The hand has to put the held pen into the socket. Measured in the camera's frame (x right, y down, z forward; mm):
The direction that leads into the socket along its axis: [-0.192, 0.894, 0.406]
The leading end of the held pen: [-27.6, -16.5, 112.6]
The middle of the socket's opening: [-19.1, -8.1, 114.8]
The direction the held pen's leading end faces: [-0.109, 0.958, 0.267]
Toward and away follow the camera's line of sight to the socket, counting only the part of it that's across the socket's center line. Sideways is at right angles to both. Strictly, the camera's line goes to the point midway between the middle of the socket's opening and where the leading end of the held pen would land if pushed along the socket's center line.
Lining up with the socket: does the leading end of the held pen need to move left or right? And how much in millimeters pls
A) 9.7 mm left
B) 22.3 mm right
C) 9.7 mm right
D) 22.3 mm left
C
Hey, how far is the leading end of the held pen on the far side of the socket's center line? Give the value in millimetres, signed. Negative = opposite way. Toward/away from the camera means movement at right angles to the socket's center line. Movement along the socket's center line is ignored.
+2.9
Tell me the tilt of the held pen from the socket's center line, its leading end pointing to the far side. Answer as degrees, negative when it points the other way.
-9
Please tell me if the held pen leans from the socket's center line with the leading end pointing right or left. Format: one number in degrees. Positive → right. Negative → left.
+3
